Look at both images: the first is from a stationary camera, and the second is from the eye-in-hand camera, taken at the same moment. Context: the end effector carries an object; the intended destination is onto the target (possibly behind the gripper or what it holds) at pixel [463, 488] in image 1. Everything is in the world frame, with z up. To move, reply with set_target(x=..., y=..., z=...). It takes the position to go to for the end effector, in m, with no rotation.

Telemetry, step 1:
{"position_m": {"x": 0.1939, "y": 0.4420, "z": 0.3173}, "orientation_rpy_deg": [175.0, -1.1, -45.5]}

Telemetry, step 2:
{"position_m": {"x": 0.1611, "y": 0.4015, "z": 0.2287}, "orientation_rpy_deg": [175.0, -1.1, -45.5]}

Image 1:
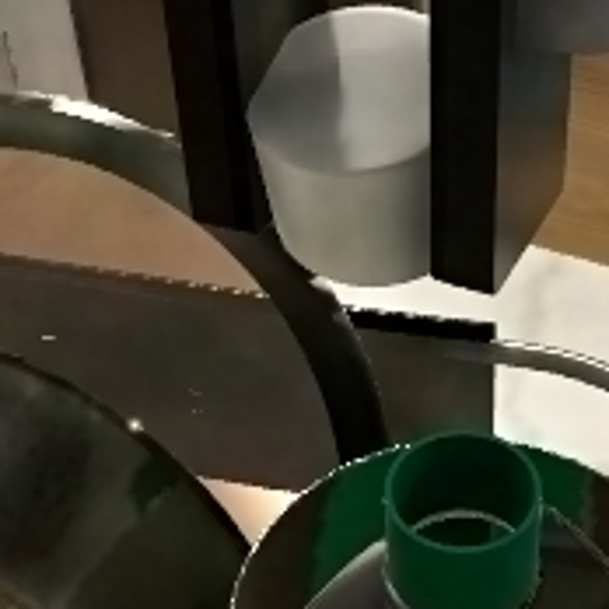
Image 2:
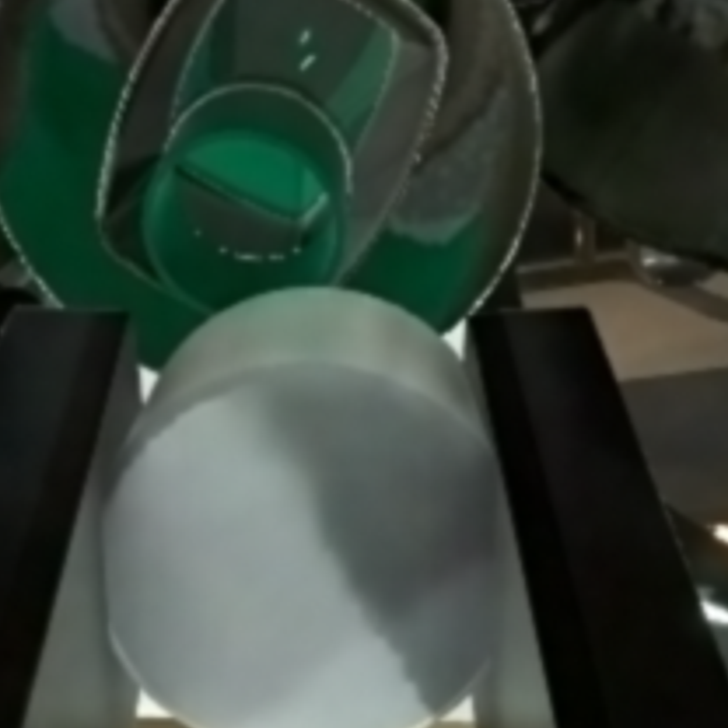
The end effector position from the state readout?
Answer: {"x": 0.1611, "y": 0.4015, "z": 0.2287}

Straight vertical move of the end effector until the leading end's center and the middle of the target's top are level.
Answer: set_target(x=0.1611, y=0.4015, z=0.1822)

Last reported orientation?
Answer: [175.0, -1.1, -45.5]
